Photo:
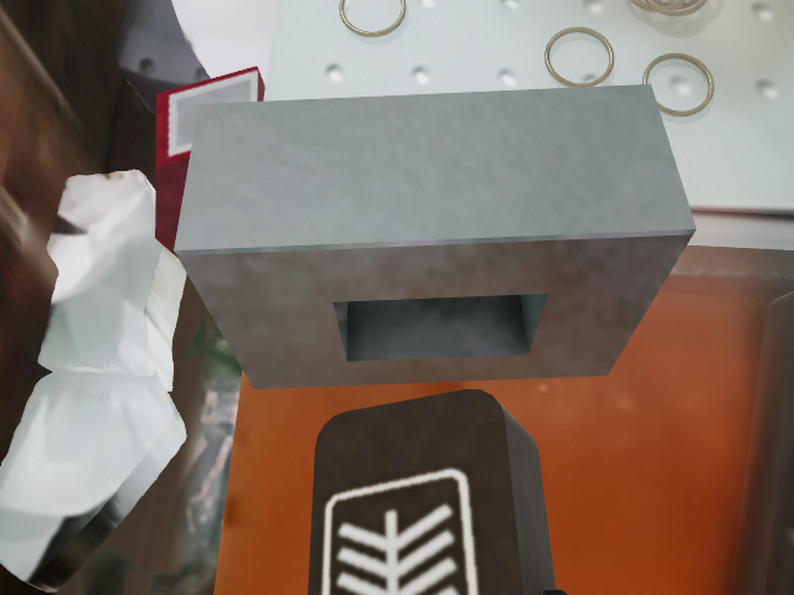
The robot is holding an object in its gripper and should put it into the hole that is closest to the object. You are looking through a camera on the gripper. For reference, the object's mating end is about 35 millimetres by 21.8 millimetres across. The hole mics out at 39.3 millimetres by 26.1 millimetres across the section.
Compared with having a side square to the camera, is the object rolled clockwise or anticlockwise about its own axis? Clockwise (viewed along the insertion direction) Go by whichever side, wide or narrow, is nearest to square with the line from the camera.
anticlockwise
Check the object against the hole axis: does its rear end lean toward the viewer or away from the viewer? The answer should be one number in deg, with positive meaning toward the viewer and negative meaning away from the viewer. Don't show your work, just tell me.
-1
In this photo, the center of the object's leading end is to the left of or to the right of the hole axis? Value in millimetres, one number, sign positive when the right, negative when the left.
-3.2
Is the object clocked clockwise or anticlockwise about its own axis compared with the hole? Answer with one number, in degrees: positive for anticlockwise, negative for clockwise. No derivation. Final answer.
23
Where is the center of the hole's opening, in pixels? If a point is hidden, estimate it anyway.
[438, 330]
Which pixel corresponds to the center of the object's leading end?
[427, 418]
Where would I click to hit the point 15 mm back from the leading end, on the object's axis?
[431, 501]
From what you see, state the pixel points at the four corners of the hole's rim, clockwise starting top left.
[332, 302], [548, 293], [528, 354], [346, 361]
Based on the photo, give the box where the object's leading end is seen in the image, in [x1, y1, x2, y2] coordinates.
[326, 384, 523, 445]
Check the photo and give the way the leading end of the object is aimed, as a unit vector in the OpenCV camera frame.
[-0.03, -0.88, 0.48]
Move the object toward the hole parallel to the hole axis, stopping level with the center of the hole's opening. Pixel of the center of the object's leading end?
[422, 330]
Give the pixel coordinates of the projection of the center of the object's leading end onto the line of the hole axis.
[444, 418]
